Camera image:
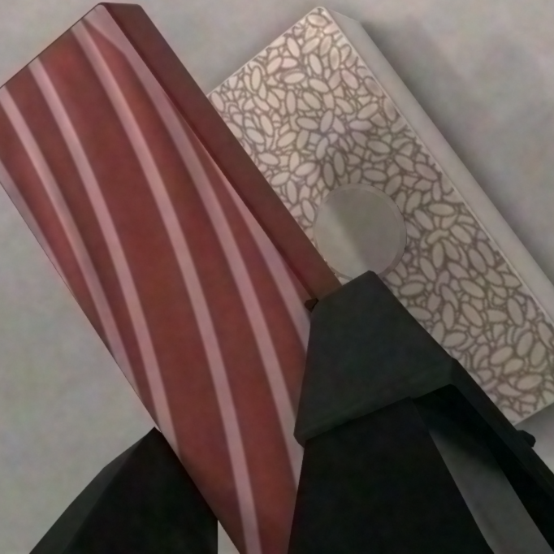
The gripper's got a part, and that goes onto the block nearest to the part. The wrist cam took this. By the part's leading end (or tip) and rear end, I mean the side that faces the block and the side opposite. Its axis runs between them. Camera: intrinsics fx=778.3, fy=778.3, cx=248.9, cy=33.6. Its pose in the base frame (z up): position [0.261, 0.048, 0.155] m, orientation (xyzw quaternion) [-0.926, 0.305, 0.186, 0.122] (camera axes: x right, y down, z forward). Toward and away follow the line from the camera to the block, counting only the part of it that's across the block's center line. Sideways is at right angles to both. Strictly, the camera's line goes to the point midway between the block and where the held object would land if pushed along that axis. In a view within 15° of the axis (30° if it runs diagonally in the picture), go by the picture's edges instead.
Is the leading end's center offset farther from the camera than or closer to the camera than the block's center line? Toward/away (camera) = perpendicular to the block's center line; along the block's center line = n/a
farther
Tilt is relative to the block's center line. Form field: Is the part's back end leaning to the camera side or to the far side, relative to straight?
The back end leans 2.6° to the camera side.
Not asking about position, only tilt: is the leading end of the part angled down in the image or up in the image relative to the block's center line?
up
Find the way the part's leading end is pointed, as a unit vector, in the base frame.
[-0.02, 0.16, -0.99]
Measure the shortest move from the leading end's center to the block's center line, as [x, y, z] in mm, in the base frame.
[5.0, 1.9, 0.0]
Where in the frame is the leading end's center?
(241, 305)
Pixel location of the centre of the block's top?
(356, 233)
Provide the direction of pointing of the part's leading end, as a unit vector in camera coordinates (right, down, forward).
[0.32, -0.01, 0.95]
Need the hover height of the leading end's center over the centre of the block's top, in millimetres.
37.4
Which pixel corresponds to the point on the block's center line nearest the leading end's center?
(264, 269)
